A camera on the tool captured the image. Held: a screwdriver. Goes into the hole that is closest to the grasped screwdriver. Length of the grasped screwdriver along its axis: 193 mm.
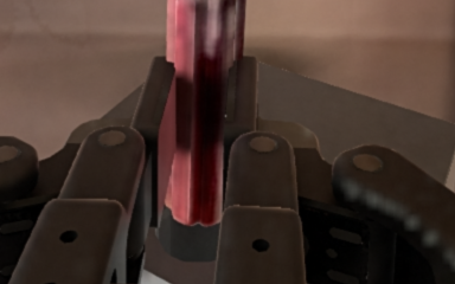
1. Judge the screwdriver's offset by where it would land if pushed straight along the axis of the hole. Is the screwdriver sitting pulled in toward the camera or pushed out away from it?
Pushed out away from the camera, 1.9 mm.
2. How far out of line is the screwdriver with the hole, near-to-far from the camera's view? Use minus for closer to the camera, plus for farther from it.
+1.9 mm
